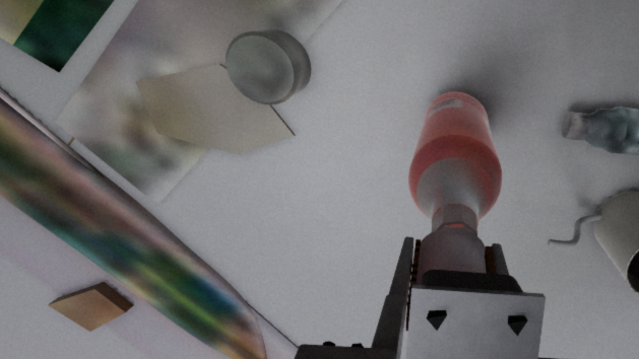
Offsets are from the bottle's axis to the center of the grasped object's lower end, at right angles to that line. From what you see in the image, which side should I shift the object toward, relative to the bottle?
The right

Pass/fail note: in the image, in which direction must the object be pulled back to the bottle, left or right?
Right

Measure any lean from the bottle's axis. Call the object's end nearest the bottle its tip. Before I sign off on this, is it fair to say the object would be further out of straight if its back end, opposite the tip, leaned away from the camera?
Yes

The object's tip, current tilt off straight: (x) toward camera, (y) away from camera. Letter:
x

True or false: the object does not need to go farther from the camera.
False
